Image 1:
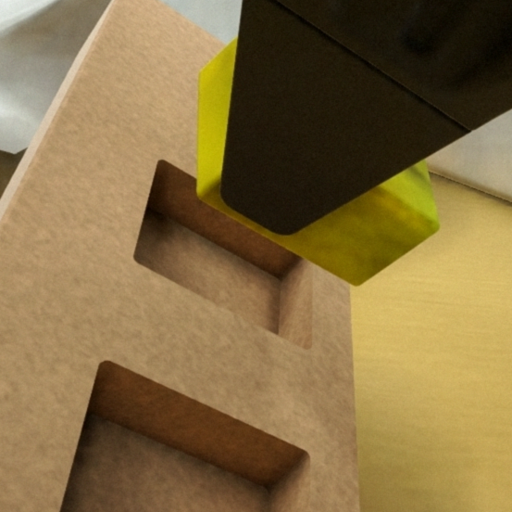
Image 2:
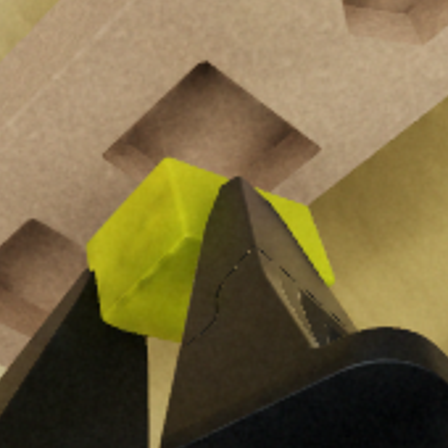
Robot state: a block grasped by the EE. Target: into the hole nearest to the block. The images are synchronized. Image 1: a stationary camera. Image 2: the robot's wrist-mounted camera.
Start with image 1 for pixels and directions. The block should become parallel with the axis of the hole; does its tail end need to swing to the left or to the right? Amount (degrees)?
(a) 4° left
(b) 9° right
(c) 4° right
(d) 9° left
d
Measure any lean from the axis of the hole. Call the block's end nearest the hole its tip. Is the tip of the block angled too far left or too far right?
Too far left
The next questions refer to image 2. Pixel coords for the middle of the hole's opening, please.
(211, 152)
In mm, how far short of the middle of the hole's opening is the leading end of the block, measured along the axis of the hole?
19 mm
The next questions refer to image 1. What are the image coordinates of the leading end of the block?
(277, 182)
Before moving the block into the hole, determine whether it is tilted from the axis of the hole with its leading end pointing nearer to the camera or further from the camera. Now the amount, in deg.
3° further
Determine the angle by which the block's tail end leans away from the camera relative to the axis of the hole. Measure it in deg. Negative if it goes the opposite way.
-3
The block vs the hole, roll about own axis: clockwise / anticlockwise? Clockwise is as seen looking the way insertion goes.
anticlockwise
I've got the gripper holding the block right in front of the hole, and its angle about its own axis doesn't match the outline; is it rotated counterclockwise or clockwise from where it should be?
It's rotated 10° counterclockwise from where it should be.
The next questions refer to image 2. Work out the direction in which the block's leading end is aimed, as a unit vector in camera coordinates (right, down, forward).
[-0.11, -0.75, 0.65]
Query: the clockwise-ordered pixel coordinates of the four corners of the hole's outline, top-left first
(97, 155), (203, 58), (324, 148), (219, 233)
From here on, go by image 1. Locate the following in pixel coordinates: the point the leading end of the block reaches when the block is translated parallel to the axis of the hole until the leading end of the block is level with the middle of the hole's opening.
(212, 258)
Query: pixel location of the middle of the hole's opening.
(233, 251)
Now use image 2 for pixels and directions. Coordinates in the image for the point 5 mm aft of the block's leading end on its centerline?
(200, 245)
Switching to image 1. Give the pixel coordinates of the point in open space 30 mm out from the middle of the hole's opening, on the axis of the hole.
(338, 129)
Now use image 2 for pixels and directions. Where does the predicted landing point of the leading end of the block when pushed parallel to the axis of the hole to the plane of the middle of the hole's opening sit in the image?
(182, 157)
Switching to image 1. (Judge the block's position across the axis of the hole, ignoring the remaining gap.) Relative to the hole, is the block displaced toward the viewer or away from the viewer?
Toward the viewer
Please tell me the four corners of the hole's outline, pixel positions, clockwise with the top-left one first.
(159, 156), (313, 245), (312, 353), (129, 259)
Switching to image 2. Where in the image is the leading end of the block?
(195, 223)
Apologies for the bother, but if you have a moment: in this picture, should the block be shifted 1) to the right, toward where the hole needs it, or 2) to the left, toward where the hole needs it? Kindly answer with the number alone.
1
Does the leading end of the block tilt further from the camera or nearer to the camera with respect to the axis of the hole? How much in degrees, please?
9° nearer
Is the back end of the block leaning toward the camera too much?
No
